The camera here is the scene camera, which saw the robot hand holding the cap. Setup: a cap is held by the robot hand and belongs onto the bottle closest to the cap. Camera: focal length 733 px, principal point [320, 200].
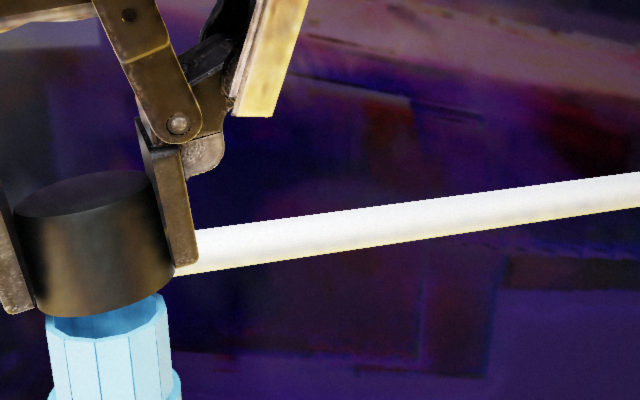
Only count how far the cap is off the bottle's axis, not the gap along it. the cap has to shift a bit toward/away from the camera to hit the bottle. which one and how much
toward, 5 mm

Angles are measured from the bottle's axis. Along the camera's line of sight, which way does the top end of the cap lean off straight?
Away from the camera

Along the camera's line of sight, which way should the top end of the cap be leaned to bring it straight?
Toward the camera

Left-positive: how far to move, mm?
1 mm

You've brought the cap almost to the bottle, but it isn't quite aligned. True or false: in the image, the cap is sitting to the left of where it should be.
False

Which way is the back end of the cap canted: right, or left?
It's canted left.

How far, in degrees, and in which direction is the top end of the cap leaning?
8° to the left
